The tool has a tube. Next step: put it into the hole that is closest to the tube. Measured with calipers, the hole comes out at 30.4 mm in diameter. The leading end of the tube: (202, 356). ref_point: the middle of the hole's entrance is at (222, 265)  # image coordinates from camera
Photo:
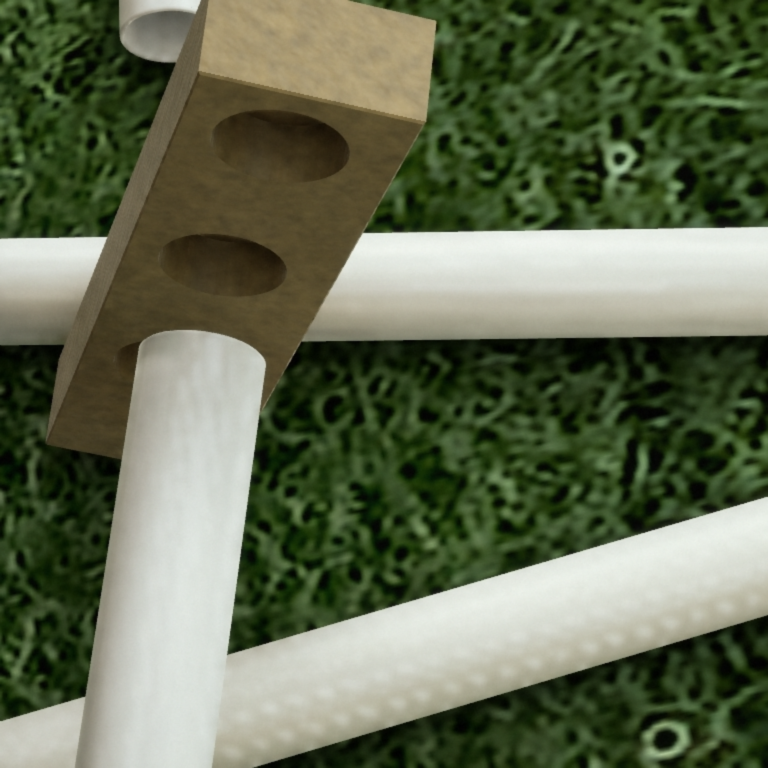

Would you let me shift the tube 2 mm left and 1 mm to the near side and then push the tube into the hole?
Not yet. That move goes the wrong way. Tilt the tube's rear end 3° to the near side, pivoting on its leading end. Move the tube 2 mm right and 1 mm to the near side. Then slide it straight in.

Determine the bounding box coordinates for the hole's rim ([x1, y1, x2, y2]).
[158, 233, 287, 296]

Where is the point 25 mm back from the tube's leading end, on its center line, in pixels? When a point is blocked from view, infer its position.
(188, 456)

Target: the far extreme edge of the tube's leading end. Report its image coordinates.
(199, 380)

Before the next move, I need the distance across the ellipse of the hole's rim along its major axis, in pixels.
130 px

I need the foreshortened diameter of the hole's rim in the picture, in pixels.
61 px

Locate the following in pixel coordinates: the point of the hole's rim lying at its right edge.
(286, 274)

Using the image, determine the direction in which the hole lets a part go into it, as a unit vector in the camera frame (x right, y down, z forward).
[0.09, -0.89, 0.44]

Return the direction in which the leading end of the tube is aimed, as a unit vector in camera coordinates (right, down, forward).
[0.11, -0.91, 0.39]

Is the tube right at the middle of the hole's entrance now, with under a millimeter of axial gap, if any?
No

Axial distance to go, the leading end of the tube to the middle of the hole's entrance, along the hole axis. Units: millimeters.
24 mm

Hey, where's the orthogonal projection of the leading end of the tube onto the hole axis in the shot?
(210, 356)

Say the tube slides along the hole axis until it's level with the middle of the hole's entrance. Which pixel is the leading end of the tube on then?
(214, 265)

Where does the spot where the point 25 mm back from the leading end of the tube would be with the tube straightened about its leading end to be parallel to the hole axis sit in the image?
(189, 453)
